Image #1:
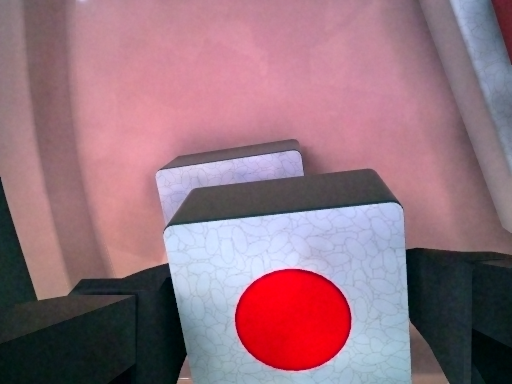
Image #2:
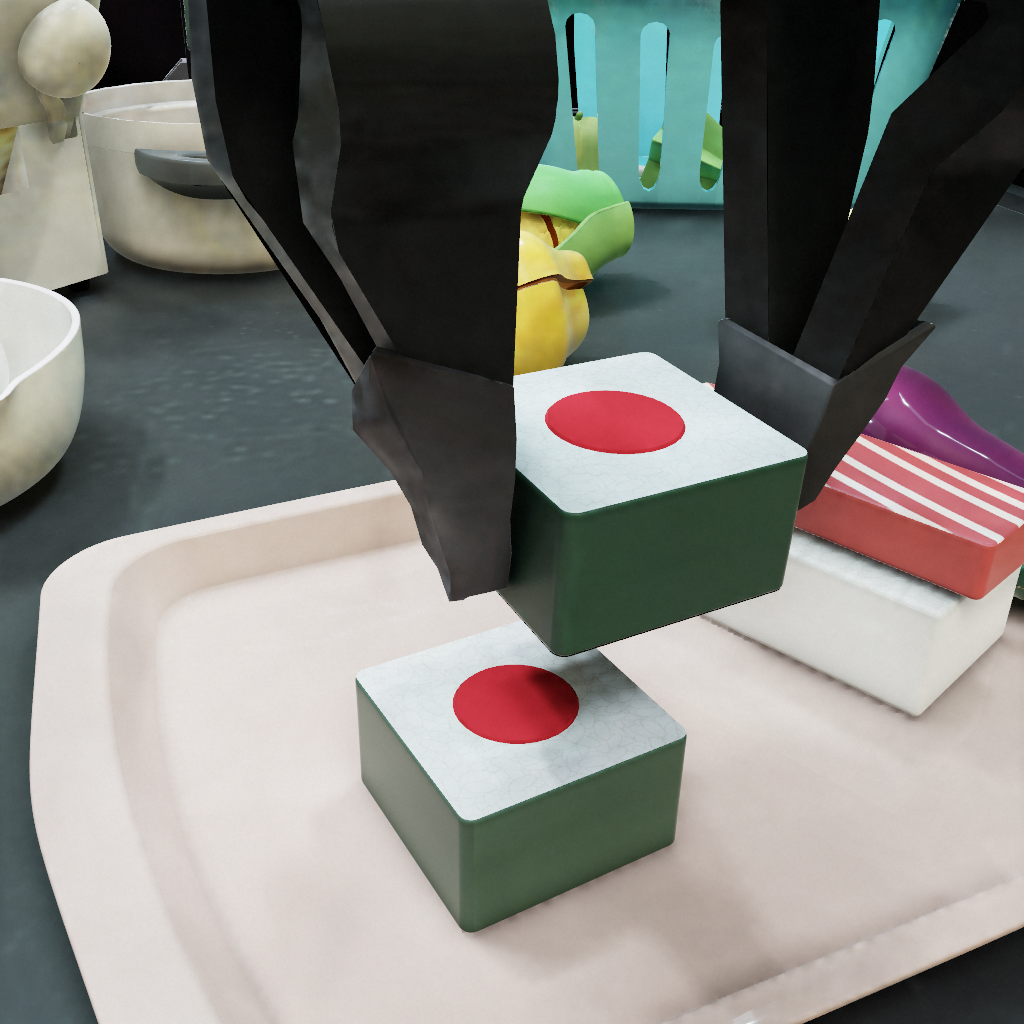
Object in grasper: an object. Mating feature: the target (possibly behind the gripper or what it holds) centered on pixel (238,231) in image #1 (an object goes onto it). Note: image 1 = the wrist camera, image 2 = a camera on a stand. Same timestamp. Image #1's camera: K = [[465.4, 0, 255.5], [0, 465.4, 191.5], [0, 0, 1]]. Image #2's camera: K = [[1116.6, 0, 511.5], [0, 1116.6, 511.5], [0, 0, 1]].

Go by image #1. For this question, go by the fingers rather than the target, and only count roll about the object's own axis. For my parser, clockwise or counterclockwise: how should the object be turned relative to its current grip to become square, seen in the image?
clockwise
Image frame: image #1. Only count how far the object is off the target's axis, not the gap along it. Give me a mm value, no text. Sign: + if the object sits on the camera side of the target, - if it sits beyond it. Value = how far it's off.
2.5
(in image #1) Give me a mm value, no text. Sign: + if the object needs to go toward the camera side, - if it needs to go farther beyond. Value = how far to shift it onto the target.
-2.5
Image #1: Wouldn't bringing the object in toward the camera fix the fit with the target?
No
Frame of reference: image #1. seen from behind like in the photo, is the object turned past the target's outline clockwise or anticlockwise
clockwise
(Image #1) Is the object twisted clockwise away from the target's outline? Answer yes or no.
Yes
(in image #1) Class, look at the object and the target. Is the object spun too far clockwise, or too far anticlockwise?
clockwise
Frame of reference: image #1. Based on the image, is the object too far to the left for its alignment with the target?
No
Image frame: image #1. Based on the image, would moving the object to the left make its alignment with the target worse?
No
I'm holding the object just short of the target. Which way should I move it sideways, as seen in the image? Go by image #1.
Left.
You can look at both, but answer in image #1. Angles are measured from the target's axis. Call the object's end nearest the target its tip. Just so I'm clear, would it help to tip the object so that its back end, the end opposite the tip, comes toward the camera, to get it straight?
Yes
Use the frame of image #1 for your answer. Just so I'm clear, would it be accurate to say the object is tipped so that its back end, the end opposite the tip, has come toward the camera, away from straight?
No
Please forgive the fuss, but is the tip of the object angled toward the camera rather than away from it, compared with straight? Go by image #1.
Yes
